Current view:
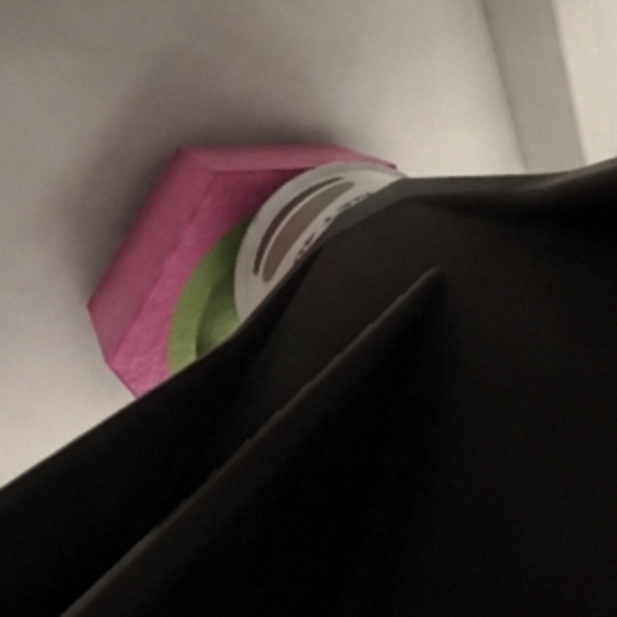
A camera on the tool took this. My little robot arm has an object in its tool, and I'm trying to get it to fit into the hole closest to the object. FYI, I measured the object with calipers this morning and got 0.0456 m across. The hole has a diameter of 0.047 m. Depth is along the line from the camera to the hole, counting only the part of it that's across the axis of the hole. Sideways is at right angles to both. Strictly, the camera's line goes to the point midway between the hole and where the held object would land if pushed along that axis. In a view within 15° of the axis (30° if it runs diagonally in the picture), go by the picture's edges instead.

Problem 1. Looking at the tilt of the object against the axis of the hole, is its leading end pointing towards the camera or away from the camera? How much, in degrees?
Away, 14 degrees
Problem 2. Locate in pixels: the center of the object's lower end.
(350, 276)
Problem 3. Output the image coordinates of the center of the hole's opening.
(306, 326)
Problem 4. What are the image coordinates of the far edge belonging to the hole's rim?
(371, 374)
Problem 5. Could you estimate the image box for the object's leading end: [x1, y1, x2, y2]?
[234, 161, 451, 388]
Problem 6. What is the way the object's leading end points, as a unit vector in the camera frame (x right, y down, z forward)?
[-0.35, -0.12, 0.93]
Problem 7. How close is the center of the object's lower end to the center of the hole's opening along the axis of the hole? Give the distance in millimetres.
9 mm
